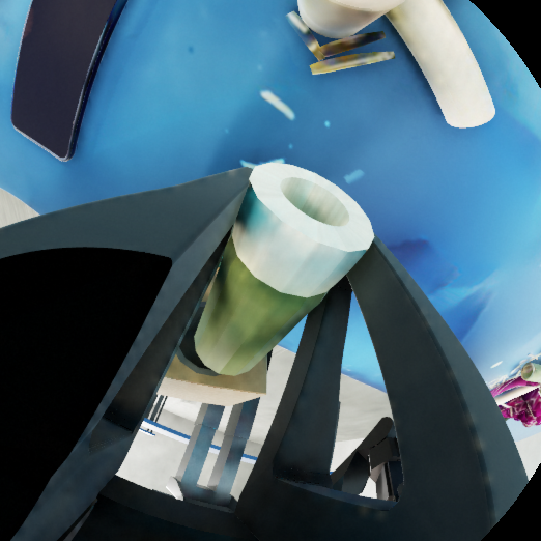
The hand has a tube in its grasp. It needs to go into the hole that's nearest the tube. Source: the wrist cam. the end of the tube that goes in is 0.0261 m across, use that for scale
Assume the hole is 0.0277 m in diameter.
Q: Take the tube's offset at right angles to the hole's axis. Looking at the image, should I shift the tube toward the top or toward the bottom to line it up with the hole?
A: Shift it toward the top of the image.
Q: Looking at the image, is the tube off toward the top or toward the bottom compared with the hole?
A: It's off toward the bottom of the image.
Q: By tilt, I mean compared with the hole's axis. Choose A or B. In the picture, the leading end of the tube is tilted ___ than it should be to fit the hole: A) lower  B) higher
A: A
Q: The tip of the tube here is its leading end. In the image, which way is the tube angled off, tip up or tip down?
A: Tip down
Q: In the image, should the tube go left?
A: Yes
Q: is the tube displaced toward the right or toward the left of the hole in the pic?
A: toward the right
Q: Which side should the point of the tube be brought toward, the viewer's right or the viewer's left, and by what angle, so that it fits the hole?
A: The viewer's left, 7°
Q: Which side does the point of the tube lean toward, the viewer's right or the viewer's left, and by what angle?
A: The viewer's right, 7°
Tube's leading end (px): (228,342)
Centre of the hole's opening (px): (209,336)
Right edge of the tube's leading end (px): (261,344)
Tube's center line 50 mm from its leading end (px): (286,249)
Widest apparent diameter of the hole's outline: 68 px
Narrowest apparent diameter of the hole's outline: 59 px
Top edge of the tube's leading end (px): (227,312)
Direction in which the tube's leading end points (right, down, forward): [-0.23, 0.61, 0.76]
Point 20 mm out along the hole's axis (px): (228,315)
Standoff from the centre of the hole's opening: 8.3 mm
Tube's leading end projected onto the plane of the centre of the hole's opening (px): (220,349)
